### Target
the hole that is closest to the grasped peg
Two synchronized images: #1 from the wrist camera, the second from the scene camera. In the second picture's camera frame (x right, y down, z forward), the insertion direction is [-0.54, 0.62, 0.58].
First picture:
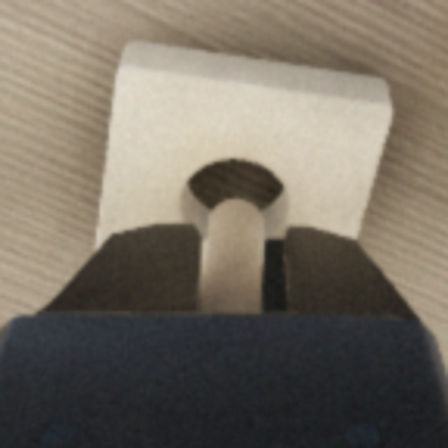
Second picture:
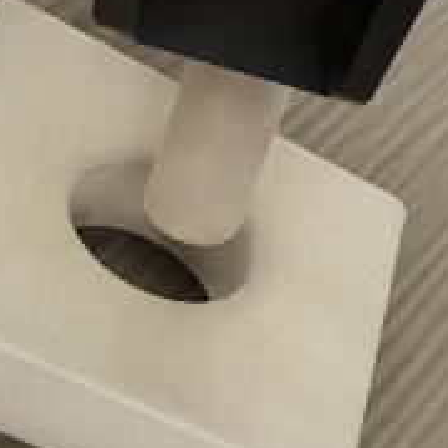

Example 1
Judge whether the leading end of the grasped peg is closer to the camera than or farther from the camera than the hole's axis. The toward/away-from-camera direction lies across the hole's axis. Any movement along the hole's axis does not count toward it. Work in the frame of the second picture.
farther
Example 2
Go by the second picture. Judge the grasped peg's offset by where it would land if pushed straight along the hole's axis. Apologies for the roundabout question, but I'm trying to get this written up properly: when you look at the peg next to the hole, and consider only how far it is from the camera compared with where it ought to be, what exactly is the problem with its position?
It's too far from the camera
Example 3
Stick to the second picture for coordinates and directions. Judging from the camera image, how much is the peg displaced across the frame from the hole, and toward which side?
1.5 mm toward the right
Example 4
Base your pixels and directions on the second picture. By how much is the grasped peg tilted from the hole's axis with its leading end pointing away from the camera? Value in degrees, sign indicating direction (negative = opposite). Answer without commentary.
1
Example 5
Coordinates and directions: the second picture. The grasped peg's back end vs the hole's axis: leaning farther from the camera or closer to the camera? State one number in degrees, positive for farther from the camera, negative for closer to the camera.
-1
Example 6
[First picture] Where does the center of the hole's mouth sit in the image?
(234, 206)
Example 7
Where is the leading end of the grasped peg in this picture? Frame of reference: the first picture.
(236, 221)
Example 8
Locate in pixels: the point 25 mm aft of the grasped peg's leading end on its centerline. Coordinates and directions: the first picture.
(233, 303)
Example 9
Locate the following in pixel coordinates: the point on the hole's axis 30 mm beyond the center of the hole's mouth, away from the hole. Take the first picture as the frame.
(227, 329)
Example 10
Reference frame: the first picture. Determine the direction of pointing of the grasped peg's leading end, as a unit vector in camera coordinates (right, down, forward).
[-0.05, -0.38, 0.93]
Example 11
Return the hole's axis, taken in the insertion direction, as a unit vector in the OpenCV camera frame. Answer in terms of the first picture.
[-0.03, -0.50, 0.86]
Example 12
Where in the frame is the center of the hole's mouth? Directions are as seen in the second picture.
(165, 225)
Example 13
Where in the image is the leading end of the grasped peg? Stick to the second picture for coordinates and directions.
(191, 215)
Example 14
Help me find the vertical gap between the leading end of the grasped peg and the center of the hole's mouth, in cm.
0.20 cm
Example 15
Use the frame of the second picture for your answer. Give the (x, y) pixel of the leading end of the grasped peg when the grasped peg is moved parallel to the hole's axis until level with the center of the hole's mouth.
(183, 229)
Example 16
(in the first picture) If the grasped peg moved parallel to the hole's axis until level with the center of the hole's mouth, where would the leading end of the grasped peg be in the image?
(236, 214)
